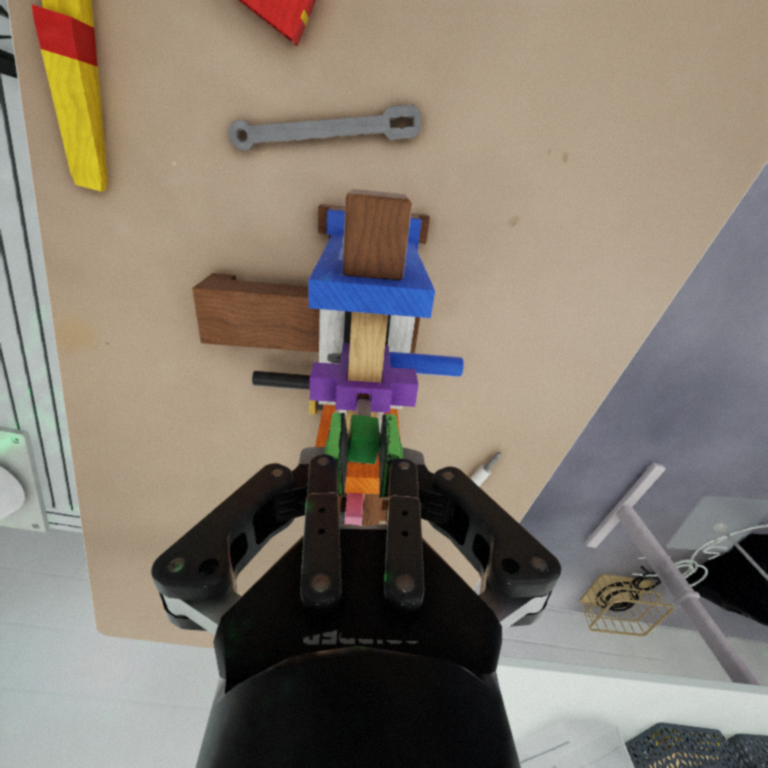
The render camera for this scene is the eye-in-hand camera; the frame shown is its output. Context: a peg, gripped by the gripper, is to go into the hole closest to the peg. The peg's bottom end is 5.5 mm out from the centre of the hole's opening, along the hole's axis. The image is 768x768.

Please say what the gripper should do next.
Tilt the peg's back end 3° to the far side, pivoting on its leading end. Twist it 6° counterclockwise, as seen from its back end. Move the peg 2 mm to the far side. Then slide it straight in.
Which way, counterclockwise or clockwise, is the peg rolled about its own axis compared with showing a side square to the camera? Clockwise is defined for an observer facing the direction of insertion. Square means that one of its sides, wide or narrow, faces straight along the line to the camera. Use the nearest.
Clockwise
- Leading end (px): [363, 402]
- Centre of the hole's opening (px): [363, 400]
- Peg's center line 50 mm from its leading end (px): [363, 450]
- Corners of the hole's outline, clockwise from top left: [356, 393], [371, 394], [370, 406], [355, 405]
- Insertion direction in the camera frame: [-0.02, -0.51, 0.86]
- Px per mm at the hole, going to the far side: 1.3
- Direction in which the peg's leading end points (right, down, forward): [-0.05, -0.46, 0.89]
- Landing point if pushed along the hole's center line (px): [363, 397]
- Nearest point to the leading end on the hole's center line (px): [363, 404]
